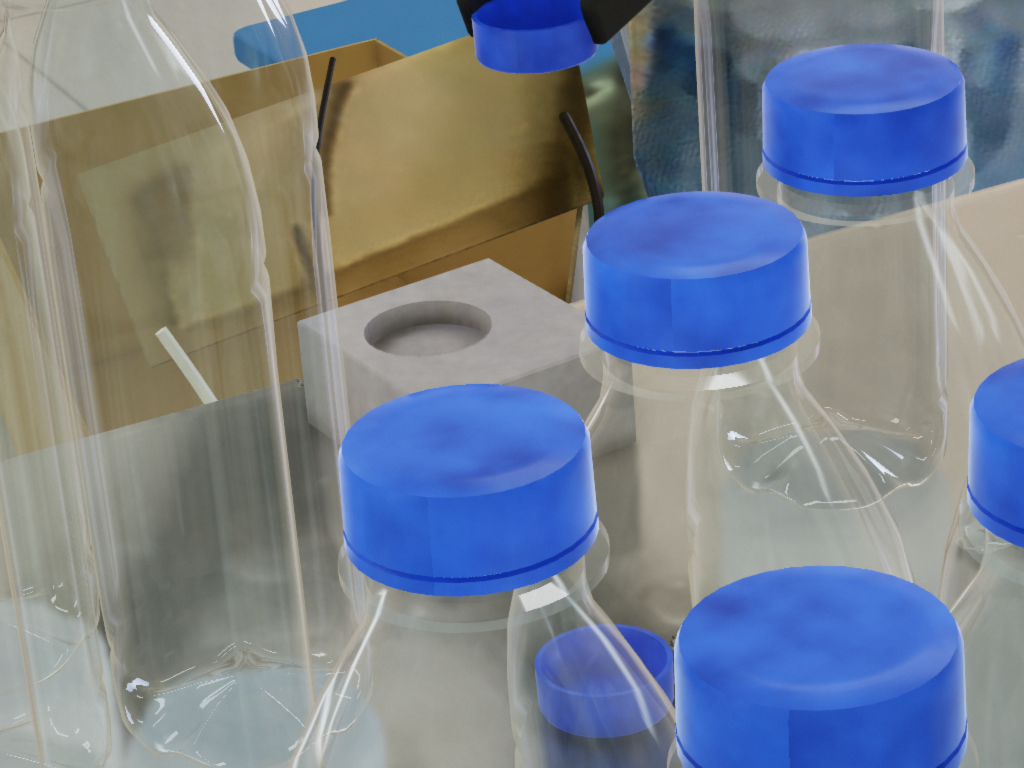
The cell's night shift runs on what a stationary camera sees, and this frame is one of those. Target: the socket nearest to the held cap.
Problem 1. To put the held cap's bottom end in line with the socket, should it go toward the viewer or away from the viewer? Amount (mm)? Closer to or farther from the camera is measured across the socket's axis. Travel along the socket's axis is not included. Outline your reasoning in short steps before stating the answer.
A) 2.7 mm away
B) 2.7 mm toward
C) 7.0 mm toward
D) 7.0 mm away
Lower end at (537, 55), socket at (428, 328)
Gap along the axis ≈ 72.0 mm
Pushed straight in, it lands at (557, 329)
Its miss has a component of 12.1 px toward the viewer
Scale that way ≈ 1.72 px/mm
Offset = 12.1 / 1.72 = 7.0 mm
Answer: D
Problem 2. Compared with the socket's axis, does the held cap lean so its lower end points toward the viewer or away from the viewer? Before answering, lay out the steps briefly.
If it were straight, the held cap would be seen about 70° from end-on
It's seen about 71° from end-on
Its rear end leans 71 - 70 = 1° away from the viewer, so its lower end points toward the viewer
Answer: toward
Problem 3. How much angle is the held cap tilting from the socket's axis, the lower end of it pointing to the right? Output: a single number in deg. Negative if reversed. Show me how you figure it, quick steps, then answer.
Lower end at (537, 55)
10 mm back along its center line: (534, 15)
If it were straight, that would be at (534, 15)
The difference has a component of 0.2 px to the left
At about 4.25 px/mm, that's 0.2 / 4.25 = 0.0 mm
Its rear end leans asin(0.0 / 10) = 0° that way
Answer: 0
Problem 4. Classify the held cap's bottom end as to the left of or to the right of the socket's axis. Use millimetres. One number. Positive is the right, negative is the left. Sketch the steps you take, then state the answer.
Lower end at (537, 55), socket at (428, 328)
Gap along the axis ≈ 72.0 mm
Pushed straight in, it lands at (557, 329)
Its miss has a component of 128.5 px to the right
Scale that way ≈ 4.03 px/mm
Offset = 128.5 / 4.03 = 31.9 mm
Answer: 31.9
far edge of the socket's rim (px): (426, 300)
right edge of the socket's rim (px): (492, 322)
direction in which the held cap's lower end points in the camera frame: [0.08, 0.91, 0.41]
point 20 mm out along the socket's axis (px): (421, 254)
